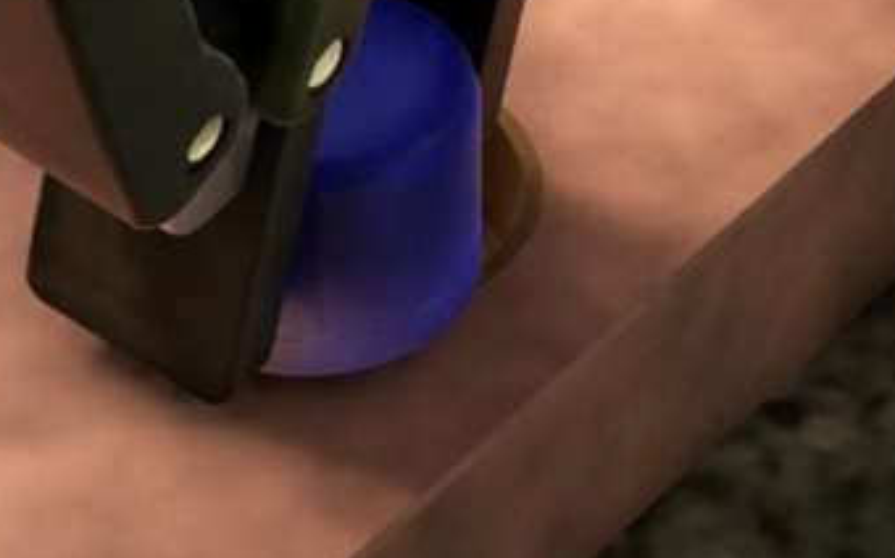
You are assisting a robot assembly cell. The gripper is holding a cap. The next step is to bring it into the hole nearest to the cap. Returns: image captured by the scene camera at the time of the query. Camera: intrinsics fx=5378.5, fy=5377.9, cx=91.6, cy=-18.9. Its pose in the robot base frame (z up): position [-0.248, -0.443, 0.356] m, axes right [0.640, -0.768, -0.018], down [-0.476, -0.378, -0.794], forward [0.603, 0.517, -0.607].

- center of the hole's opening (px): (321, 181)
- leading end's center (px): (305, 261)
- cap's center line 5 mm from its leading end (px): (304, 217)
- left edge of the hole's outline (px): (119, 179)
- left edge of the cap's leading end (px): (129, 261)
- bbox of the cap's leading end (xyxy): [129, 150, 481, 378]
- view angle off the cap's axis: 50 degrees
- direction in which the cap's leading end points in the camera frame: [0.03, 0.80, 0.61]

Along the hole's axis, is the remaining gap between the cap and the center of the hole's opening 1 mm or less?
yes
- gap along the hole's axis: 0.001 m
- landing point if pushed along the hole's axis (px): (305, 266)
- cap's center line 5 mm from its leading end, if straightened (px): (305, 217)

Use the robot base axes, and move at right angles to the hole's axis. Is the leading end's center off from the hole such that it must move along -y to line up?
no

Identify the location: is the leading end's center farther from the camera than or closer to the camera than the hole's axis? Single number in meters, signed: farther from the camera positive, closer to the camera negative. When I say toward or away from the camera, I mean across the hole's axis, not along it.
-0.012

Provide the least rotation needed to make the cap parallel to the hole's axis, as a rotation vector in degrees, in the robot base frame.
[1, 0, 0]

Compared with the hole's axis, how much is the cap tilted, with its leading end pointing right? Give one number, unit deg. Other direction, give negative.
+1

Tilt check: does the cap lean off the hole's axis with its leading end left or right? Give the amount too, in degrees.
1 degree right

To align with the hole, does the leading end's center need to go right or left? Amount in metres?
0.001 m right

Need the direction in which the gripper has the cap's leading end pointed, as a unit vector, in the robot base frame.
[0.01, -0.01, -1.00]
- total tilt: 1 degree
